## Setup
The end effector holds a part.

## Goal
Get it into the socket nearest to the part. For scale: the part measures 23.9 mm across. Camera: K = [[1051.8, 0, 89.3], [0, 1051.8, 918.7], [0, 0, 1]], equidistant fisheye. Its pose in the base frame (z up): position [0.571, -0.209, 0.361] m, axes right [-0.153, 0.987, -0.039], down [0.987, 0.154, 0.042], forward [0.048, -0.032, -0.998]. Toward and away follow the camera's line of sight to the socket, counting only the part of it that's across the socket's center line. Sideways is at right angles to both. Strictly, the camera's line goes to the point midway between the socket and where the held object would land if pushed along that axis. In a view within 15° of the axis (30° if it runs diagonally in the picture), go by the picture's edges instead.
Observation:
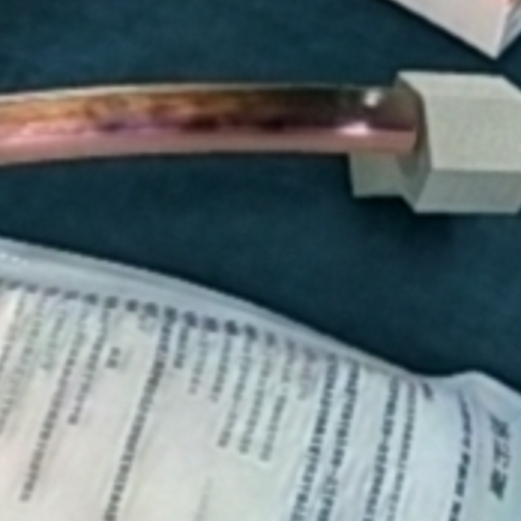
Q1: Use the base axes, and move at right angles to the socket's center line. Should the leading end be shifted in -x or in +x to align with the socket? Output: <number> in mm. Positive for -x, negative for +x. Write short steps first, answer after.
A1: Move down in the image ≈ 6.9 mm, along [0.74, 0.22, -0.64]
Move away from the camera ≈ 9.2 mm, along [-0.61, -0.18, -0.77]
x: 6.9 × 0.74 + 9.2 × -0.61 = -0.5 mm
Final answer: +0.5
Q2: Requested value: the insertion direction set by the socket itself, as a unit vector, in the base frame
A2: [-0.29, 0.96, 0.00]
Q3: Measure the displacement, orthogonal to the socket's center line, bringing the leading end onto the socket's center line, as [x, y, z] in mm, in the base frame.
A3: [-0.5, -0.2, -11.5]
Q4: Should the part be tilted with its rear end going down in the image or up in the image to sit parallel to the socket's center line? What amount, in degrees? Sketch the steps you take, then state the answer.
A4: Leading end at [408, 122]
50 mm back along its center line: [261, 117]
If it were straight, that would be at [263, 124]
The difference has a component of 8.0 px up in the image
At about 2.81 px/mm, that's 8.0 / 2.81 = 2.8 mm
Its rear end leans asin(2.8 / 50) = 3° that way, so its leading end points down in the image
Final answer: 3° down
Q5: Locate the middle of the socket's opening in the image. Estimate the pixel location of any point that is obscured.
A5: [406, 141]
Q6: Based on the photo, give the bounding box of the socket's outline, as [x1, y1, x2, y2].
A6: [393, 103, 420, 179]
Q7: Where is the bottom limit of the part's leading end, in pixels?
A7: [408, 155]
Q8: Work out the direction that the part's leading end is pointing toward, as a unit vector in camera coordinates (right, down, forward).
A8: [1.00, -0.07, -0.03]
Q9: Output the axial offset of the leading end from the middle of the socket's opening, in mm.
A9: 2.1
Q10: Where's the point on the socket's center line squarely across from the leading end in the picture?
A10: [400, 141]
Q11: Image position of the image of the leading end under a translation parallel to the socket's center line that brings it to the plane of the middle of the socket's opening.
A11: [414, 122]
